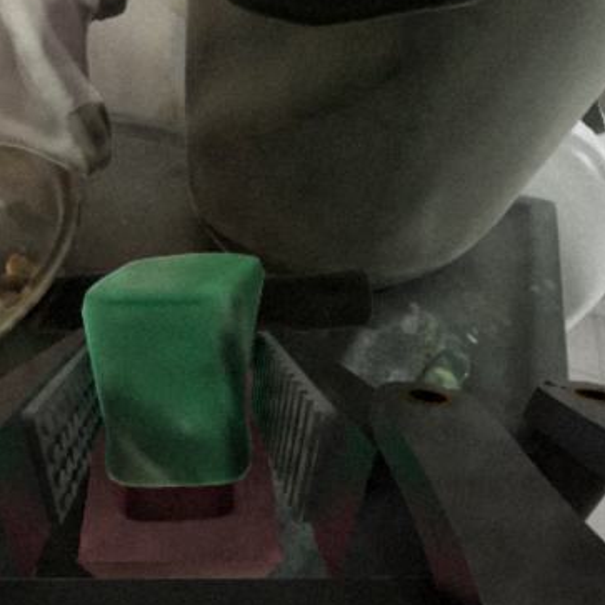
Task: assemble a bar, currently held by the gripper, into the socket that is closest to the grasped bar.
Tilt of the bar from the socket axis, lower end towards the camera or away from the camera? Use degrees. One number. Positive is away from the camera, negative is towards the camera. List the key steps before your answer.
If it were straight, the bar would be seen about 32° from end-on
It's seen about 55° from end-on
Its top leans 55 - 32 = 23° away from the camera, so its lower end points towards the camera
Answer: -23

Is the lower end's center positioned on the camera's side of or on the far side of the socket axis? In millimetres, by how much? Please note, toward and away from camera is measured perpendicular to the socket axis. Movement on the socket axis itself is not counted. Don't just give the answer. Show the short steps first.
Lower end at (181, 432), socket at (180, 451)
Gap along the axis ≈ 18.6 mm
Pushed straight in, it lands at (181, 461)
Its miss has a component of 10.6 px towards the camera
Scale that way ≈ 2.55 px/mm
Offset = 10.6 / 2.55 = 4.2 mm
Answer: Camera's side, 4.2 mm
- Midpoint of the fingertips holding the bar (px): (182, 370)
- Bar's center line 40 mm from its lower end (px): (180, 288)
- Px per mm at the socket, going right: 2.9
